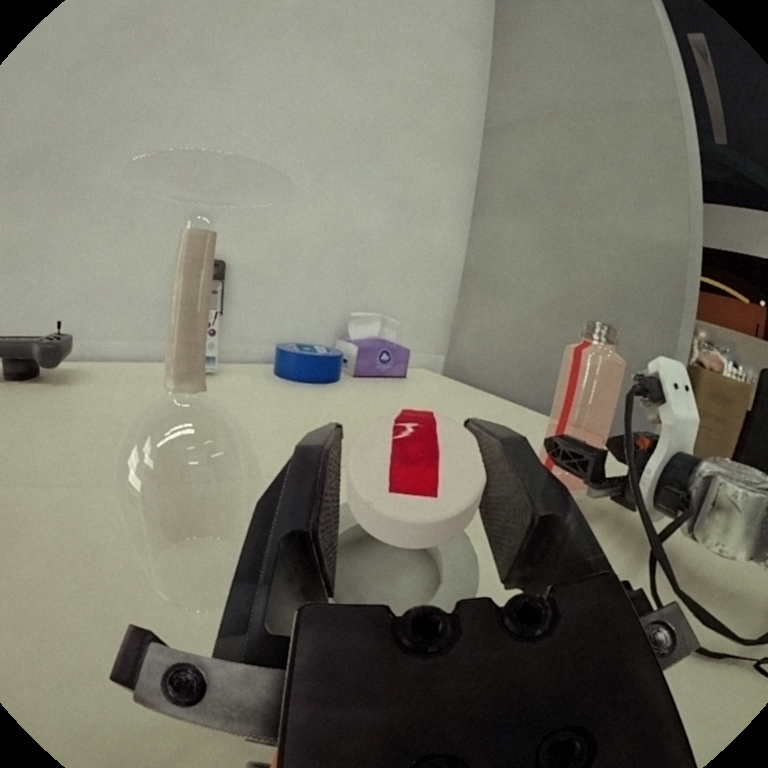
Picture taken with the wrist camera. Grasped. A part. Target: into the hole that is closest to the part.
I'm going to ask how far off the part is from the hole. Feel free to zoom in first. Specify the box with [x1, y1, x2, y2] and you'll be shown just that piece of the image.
[320, 430, 590, 700]
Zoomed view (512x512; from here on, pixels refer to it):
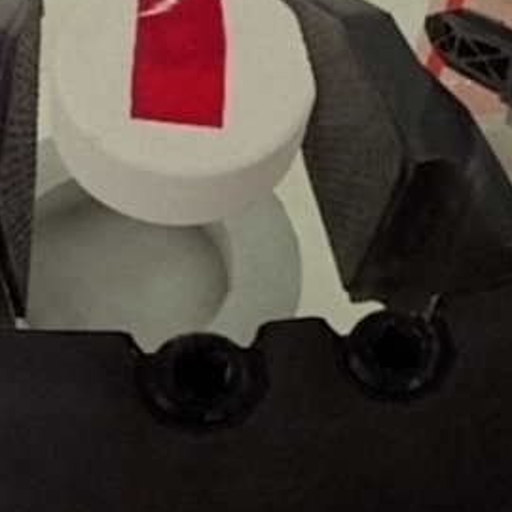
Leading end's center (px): (178, 108)
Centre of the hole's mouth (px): (118, 258)
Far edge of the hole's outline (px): (120, 168)
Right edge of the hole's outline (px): (234, 255)
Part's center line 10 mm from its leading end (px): (184, 71)
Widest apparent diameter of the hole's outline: 230 px
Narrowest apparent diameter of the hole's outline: 193 px
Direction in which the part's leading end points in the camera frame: [-0.01, 0.76, 0.64]
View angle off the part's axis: 33 deg
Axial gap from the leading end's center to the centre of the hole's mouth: 28.8 mm
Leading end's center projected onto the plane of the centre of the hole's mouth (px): (174, 206)
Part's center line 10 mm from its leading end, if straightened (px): (180, 64)
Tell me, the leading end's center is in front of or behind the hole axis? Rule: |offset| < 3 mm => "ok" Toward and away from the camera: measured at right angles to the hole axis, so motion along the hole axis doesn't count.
Behind
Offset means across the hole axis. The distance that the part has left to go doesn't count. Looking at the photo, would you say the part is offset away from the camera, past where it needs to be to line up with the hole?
Yes
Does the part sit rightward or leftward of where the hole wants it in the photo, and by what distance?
Rightward, 10.3 mm
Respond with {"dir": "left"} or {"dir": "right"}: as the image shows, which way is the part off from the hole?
{"dir": "right"}
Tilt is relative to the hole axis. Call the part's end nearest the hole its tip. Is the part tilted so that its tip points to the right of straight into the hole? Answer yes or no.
no
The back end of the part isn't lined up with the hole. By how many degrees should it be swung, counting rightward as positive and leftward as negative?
-3°
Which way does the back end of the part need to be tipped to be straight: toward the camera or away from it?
The back end needs to be tipped away from the camera.
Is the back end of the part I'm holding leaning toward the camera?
Yes.
